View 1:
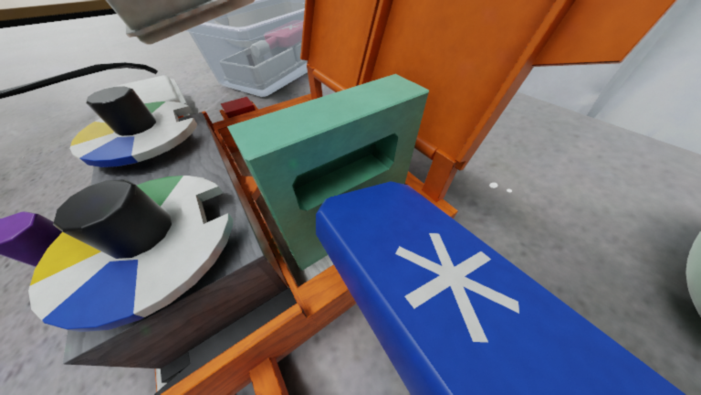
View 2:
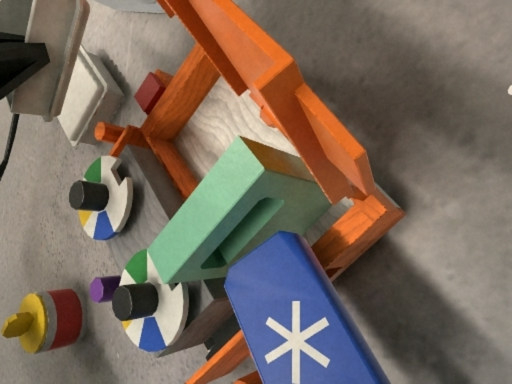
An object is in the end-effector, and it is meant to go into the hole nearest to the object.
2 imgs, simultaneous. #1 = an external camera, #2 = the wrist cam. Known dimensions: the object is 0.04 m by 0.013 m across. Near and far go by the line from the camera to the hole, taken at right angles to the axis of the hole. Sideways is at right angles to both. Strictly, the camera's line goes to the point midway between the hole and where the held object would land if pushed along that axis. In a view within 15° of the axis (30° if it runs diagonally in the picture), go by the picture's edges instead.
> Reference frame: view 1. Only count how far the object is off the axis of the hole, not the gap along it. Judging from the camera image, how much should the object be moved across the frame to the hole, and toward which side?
5.4 mm toward the right
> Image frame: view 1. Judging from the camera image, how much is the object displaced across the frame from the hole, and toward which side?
5.4 mm toward the left
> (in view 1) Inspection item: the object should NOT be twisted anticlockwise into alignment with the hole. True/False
False
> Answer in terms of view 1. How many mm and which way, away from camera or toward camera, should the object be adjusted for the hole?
6.1 mm toward the camera.
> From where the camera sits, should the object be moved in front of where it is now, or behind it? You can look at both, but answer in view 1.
in front
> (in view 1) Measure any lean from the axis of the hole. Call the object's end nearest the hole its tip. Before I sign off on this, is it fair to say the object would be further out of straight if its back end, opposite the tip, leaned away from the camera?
No
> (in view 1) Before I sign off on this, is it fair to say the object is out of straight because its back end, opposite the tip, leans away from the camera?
No
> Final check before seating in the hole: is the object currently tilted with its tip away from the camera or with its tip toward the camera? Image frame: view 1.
It is tilted with its tip 9° away from the camera.
